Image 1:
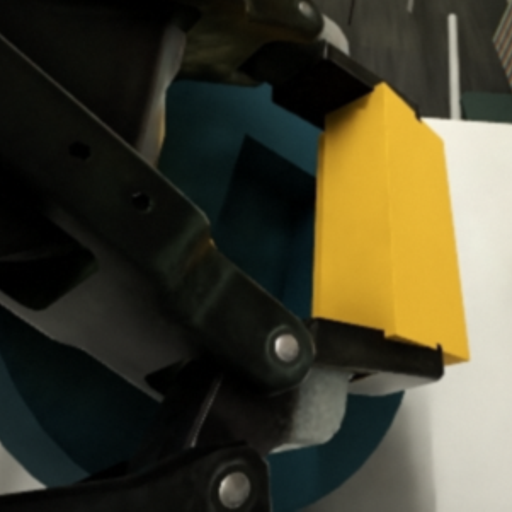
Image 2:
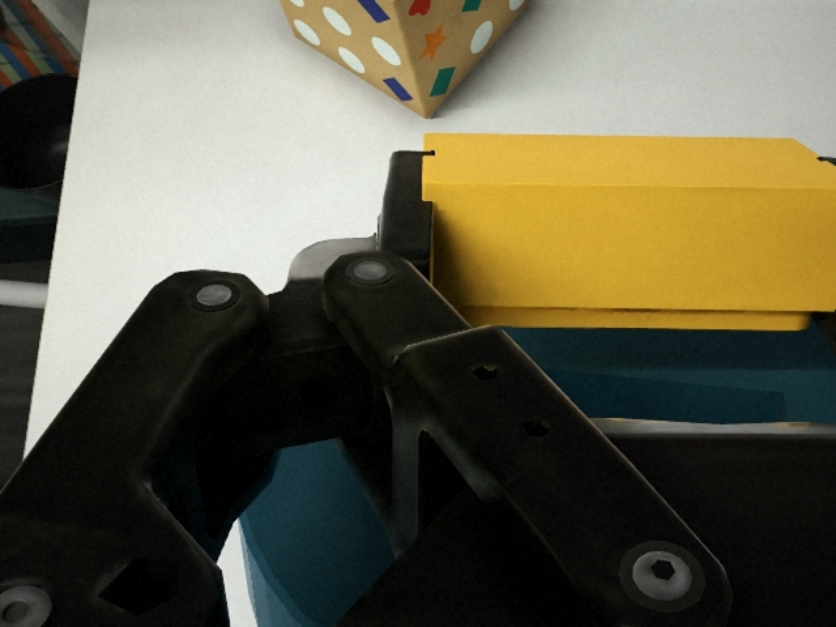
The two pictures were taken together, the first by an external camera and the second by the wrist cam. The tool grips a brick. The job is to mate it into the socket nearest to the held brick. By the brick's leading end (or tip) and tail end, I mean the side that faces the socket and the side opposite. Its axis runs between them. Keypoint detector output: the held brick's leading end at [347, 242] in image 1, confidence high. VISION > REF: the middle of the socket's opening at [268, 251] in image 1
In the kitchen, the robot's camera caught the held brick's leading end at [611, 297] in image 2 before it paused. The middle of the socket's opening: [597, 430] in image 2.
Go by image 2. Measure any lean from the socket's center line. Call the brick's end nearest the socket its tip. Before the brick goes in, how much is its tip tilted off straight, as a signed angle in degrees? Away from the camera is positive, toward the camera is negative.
-9.8°

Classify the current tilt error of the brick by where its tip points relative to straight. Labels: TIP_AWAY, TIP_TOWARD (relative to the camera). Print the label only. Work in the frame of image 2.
TIP_TOWARD

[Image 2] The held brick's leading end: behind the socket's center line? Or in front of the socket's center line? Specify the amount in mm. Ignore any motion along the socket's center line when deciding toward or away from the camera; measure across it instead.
10.4 mm behind

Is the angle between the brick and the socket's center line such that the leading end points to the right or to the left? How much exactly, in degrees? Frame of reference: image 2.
1.2° right

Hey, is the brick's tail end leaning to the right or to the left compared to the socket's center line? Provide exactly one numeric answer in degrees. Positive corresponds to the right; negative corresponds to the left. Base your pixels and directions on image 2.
-1.2

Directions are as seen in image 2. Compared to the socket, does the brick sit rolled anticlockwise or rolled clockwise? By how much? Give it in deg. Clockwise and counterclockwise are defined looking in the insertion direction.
9.3° anticlockwise

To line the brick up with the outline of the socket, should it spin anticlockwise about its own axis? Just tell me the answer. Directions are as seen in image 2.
No

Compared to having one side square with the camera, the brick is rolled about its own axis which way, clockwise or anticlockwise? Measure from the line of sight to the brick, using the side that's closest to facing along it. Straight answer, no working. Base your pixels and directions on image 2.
Anticlockwise
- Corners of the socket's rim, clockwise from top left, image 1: [245, 133], [329, 186], [296, 390], [174, 352]
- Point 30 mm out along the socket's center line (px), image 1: [343, 210]
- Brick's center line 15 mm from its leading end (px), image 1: [395, 226]
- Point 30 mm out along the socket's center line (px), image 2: [615, 279]
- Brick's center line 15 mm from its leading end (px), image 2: [620, 211]
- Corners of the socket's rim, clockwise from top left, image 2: [425, 357], [782, 392], [812, 522], [391, 473]
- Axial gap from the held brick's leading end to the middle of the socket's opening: 20.4 mm
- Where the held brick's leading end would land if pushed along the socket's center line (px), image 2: [600, 394]
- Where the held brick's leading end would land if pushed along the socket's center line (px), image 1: [298, 267]
